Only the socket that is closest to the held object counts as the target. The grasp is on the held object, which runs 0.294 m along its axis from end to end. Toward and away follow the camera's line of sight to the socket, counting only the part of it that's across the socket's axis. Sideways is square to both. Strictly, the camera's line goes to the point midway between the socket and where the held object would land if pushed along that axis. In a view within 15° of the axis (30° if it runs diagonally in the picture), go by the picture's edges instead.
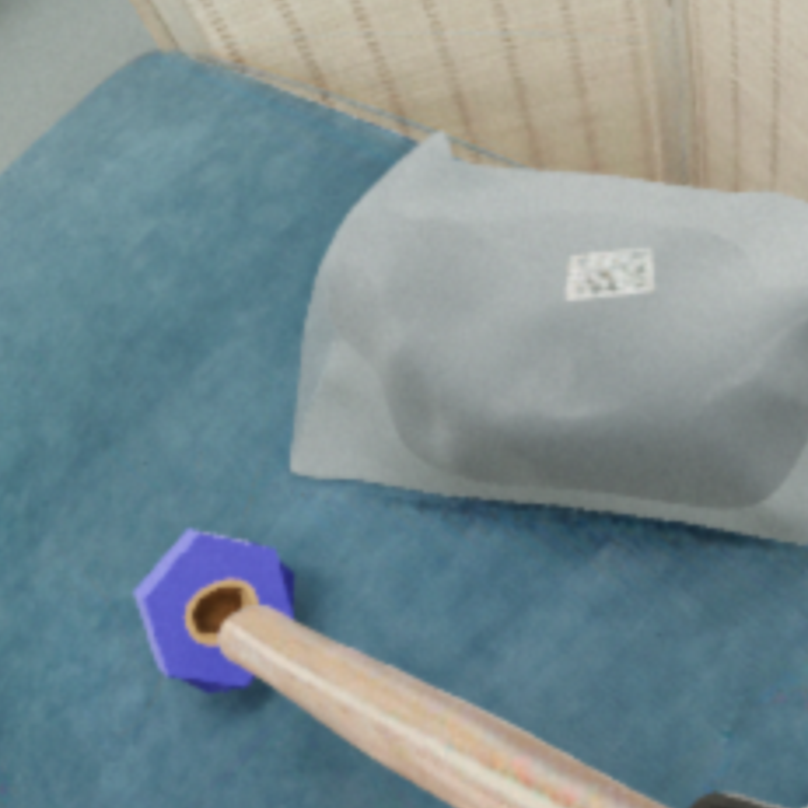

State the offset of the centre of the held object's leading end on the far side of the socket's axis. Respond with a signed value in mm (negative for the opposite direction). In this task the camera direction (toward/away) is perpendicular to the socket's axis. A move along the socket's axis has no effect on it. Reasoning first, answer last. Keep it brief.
Leading end at (248, 632), socket at (222, 612)
Gap along the axis ≈ 46.8 mm
Pushed straight in, it lands at (209, 610)
Its miss has a component of 12.4 px towards the camera
Scale that way ≈ 2.07 px/mm
Offset = 12.4 / 2.07 = 6.0 mm
So: -6.0
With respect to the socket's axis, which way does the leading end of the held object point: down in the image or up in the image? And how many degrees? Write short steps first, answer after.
Leading end at (248, 632)
50 mm back along its center line: (302, 664)
If it were straight, that would be at (303, 663)
The difference has a component of 1.5 px down in the image
At about 2.92 px/mm, that's 1.5 / 2.92 = 0.5 mm
Its back end leans asin(0.5 / 50) = 1° that way, so its leading end points up in the image
So: 1° up
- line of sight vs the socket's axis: 23°
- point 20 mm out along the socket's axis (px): (238, 621)
